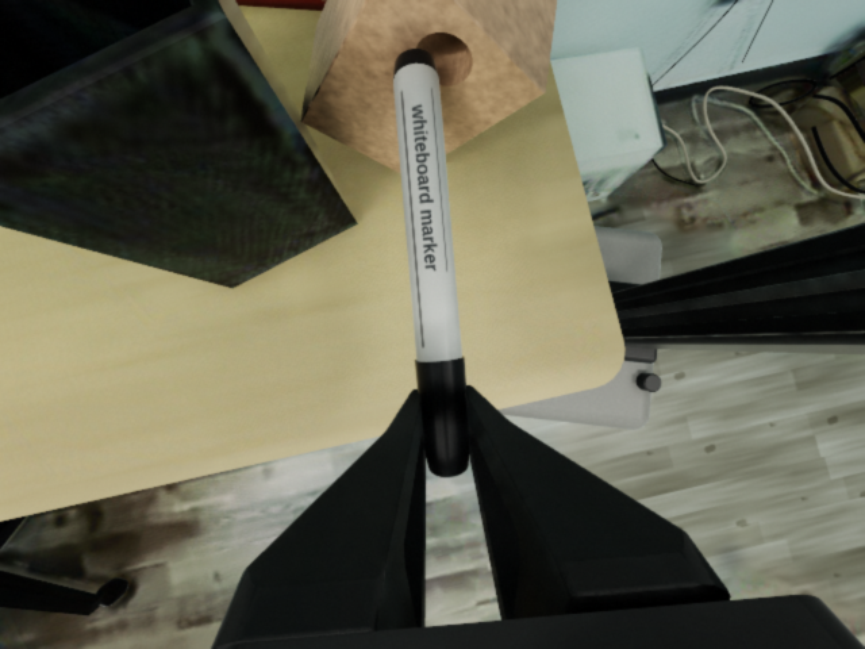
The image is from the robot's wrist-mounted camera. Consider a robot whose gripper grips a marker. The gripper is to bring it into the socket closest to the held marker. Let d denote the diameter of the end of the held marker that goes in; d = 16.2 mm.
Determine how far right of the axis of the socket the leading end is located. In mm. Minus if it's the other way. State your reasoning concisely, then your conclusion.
Leading end at [414, 64], socket at [443, 61]
Gap along the axis ≈ 3.0 mm
Pushed straight in, it lands at [415, 56]
Its miss has a component of 28.2 px left
Scale that way ≈ 2.87 px/mm
Offset = 28.2 / 2.87 = 9.8 mm
Answer: -9.8

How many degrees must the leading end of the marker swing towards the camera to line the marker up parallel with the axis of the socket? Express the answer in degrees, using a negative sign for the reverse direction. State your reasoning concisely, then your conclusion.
If it were straight, the marker would be seen about 48° from end-on
It's seen about 50° from end-on
Its back end leans 50 - 48 = 2° away from the camera, so its leading end points towards the camera
Answer: -2

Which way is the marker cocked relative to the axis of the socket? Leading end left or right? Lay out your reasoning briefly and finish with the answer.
Leading end at [414, 64]
50 mm back along its center line: [426, 205]
If it were straight, that would be at [393, 201]
The difference has a component of 33.2 px right
At about 2.9 px/mm, that's 33.2 / 2.9 = 11.4 mm
Its back end leans asin(11.4 / 50) = 13° that way, so its leading end points left
Answer: left

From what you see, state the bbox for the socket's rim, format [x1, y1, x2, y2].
[414, 32, 472, 86]

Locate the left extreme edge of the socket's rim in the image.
[414, 53]

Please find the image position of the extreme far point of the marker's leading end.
[412, 80]

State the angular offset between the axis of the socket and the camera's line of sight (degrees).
47 degrees

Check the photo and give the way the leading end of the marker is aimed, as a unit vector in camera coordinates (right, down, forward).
[-0.08, -1.00, 0.00]

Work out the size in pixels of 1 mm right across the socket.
2.8

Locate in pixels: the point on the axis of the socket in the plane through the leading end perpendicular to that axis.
[442, 69]
